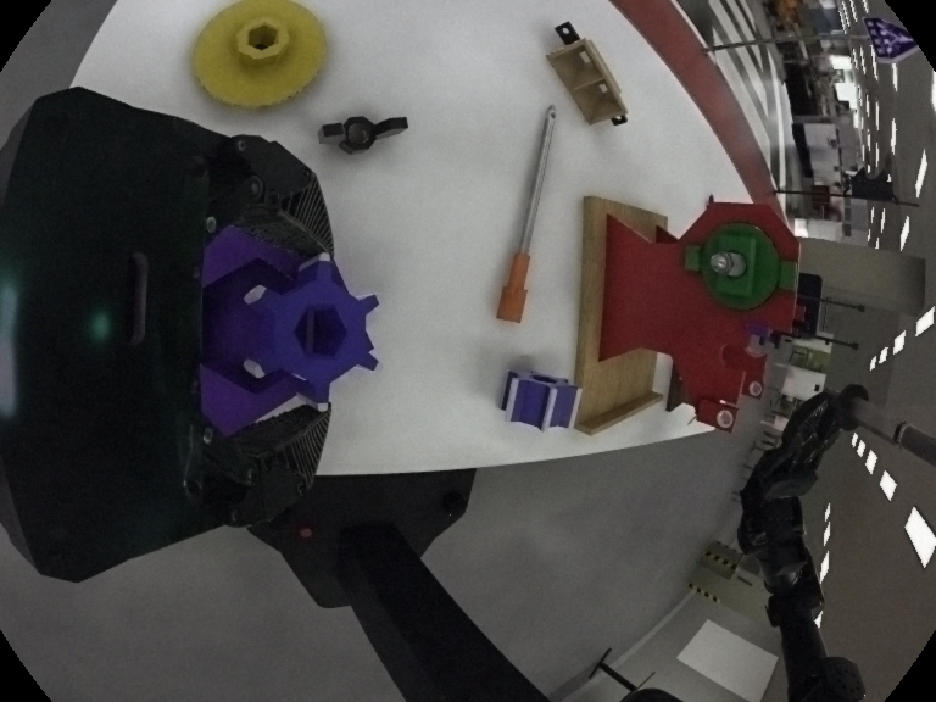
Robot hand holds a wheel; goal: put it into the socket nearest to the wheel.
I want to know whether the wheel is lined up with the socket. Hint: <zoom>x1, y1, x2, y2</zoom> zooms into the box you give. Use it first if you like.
<zoom>180, 200, 480, 500</zoom>
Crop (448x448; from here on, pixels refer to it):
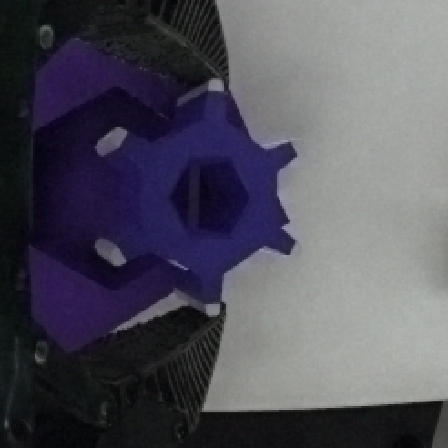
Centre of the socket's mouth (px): (113, 191)
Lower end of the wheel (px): (179, 197)
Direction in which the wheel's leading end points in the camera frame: [-0.66, -0.05, 0.75]
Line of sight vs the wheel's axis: 16°
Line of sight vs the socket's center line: 10°
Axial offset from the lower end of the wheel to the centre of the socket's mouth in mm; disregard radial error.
Can't tell exactly from nearly end-on: roughly 0 to 14 mm. A look from the side would settle it.
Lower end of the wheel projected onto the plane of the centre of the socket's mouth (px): (175, 192)
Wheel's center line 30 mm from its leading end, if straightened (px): (194, 214)
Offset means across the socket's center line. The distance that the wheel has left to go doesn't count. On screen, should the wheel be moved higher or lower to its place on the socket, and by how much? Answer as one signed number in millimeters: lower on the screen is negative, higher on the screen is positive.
+4 mm
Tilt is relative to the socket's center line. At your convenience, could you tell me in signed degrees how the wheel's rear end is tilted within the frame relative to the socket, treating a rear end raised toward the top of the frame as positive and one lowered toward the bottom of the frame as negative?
+9°
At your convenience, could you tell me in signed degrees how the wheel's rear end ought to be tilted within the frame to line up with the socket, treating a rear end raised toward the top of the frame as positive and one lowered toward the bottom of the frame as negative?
-9°
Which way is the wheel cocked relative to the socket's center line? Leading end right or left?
Left
